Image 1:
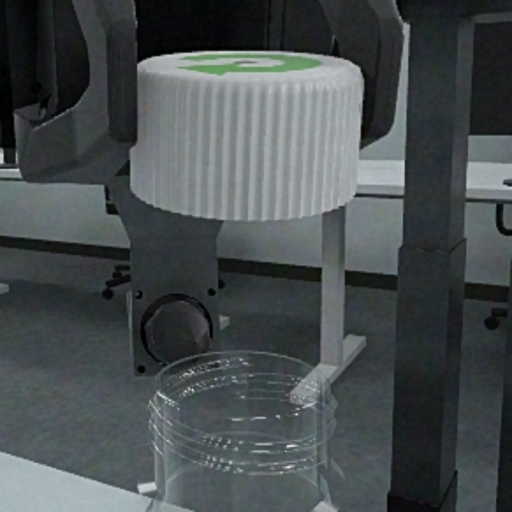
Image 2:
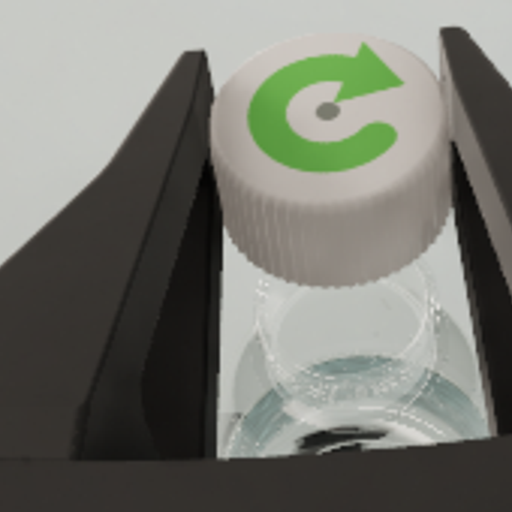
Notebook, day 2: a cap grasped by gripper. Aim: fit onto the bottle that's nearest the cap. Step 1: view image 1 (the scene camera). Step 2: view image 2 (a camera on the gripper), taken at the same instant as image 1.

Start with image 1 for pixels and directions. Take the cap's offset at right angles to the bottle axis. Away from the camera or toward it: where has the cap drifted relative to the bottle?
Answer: Toward it
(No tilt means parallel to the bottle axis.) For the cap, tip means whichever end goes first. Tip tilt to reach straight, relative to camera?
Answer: 10° toward the camera.
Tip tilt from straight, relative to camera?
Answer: 10° away from the camera.
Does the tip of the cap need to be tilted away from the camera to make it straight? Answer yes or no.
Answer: no
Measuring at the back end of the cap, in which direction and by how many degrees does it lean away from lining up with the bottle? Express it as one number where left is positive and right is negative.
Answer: -2°
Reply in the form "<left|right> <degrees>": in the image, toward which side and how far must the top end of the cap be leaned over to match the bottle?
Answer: left 2
